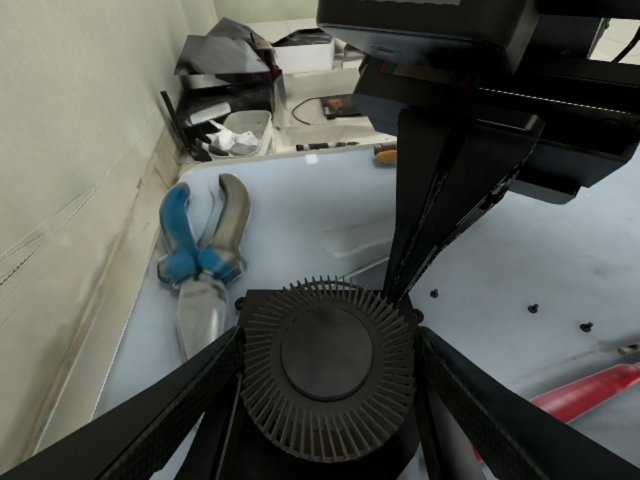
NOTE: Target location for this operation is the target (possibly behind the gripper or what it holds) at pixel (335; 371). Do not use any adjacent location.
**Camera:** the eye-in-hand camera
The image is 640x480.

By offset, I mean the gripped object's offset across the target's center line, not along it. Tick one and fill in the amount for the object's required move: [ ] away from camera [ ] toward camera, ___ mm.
Away from camera, 2.8 mm
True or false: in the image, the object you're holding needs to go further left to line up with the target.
False
